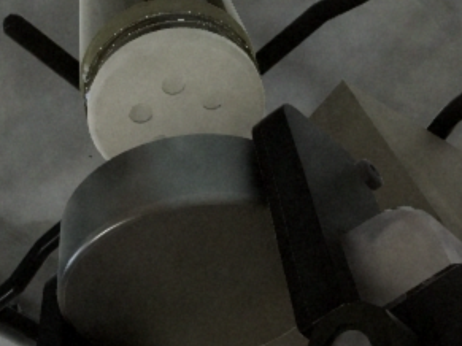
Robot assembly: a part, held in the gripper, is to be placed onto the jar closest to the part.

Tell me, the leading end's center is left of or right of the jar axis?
left
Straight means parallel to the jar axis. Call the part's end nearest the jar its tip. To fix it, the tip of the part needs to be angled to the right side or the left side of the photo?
It needs to be angled to the left side.
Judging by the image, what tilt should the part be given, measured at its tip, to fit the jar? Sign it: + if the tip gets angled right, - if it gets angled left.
-3°
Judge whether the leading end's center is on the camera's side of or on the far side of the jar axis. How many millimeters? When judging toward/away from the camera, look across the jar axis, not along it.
0.2 mm to the far side
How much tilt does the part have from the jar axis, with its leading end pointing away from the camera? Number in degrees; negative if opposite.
-8
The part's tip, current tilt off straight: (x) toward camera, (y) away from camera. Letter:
x
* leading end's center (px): (190, 224)
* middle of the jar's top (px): (178, 116)
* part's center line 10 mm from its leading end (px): (197, 275)
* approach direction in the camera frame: [-0.14, -0.45, 0.88]
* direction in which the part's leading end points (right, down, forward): [-0.11, -0.57, 0.81]
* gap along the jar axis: 31.8 mm
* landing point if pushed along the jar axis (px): (168, 119)
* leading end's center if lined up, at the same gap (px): (203, 220)
